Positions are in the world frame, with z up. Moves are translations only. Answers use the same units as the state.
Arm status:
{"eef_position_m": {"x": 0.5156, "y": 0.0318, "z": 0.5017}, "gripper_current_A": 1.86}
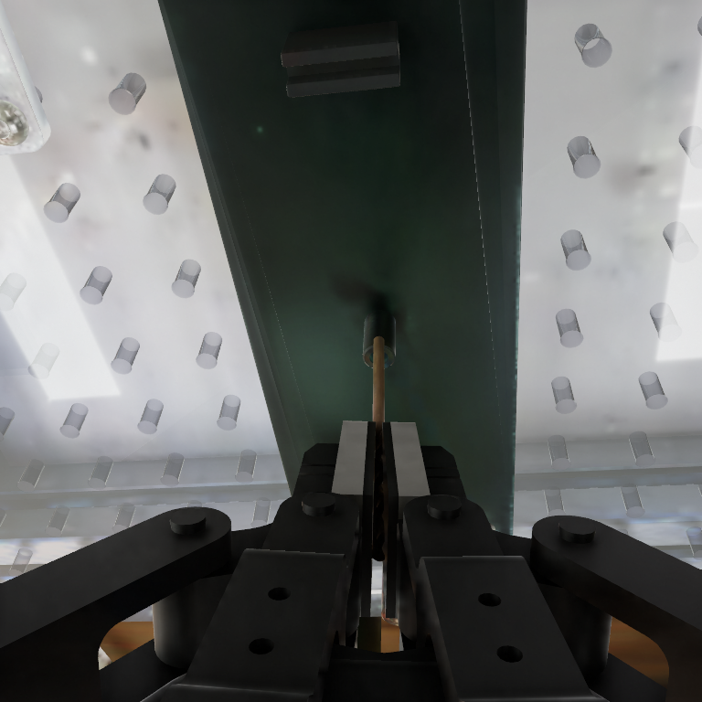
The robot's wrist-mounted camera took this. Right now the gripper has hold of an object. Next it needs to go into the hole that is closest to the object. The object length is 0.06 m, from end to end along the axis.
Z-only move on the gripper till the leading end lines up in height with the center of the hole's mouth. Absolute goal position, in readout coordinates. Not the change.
{"x": 0.5156, "y": 0.0318, "z": 0.4988}
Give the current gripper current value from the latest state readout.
1.86 A
